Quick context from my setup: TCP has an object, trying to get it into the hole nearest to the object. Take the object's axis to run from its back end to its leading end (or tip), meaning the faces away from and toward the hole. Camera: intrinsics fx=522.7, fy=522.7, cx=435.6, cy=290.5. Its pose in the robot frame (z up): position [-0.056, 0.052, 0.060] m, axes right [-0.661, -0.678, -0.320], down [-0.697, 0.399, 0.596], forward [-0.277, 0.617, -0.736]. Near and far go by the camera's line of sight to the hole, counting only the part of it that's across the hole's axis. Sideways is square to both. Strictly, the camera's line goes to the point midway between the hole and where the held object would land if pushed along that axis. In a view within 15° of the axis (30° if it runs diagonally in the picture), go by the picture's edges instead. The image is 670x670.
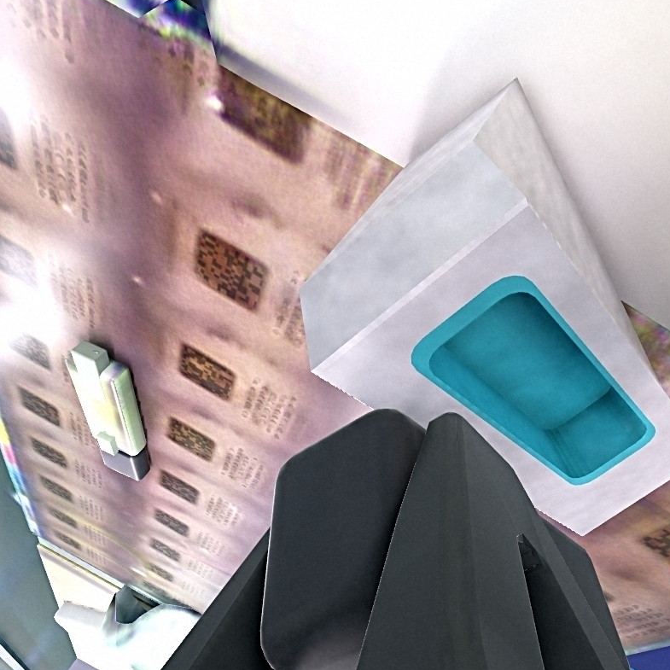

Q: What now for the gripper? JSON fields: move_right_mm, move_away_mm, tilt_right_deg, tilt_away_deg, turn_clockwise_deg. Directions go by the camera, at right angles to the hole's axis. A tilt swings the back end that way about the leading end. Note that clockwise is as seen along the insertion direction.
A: {"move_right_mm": 21.4, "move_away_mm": 10.0, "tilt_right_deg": 9, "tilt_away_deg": 0, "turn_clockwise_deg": -2}

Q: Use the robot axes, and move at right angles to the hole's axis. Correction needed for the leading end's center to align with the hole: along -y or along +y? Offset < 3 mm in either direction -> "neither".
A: -y

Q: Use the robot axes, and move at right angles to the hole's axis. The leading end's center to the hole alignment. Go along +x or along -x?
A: -x

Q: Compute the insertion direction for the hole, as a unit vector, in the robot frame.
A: [0.38, 0.43, -0.82]

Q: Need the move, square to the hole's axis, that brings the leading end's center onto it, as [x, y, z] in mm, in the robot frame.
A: [-15.0, -12.3, -13.5]
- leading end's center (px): (458, 506)
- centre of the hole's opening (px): (555, 403)
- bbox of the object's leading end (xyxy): [274, 390, 583, 577]
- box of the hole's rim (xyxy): [417, 282, 652, 482]
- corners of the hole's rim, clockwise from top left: (417, 363), (522, 282), (652, 432), (576, 482)
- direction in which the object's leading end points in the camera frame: [-0.14, -0.63, 0.76]
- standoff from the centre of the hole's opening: 15.0 mm
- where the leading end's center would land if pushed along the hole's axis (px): (429, 426)
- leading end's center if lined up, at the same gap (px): (598, 474)
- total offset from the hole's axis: 23.6 mm
